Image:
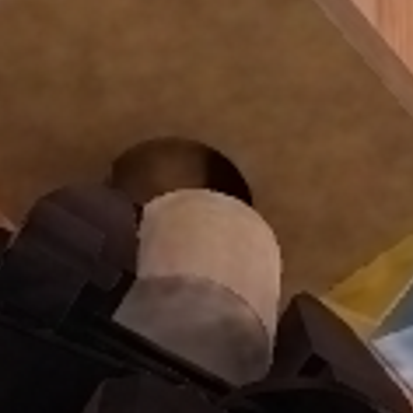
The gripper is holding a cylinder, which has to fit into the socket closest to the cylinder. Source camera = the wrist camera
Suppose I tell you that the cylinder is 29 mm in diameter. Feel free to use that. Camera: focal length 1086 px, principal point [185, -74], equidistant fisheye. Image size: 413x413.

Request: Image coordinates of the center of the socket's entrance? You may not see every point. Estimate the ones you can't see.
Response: [175, 208]
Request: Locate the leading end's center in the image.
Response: [199, 259]
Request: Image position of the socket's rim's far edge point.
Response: [158, 273]
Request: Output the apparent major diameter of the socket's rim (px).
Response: 156
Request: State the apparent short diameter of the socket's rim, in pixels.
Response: 136
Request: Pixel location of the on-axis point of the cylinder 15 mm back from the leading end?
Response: [189, 302]
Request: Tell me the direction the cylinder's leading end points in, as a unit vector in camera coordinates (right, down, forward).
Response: [0.12, -0.21, 0.97]
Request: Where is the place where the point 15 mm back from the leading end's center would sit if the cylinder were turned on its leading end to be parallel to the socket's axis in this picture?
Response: [190, 302]
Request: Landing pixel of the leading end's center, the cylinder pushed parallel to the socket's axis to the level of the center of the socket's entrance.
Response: [211, 208]
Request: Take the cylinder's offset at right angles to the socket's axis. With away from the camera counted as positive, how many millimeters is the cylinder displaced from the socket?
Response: -2 mm
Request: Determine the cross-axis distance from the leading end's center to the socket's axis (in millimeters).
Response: 7
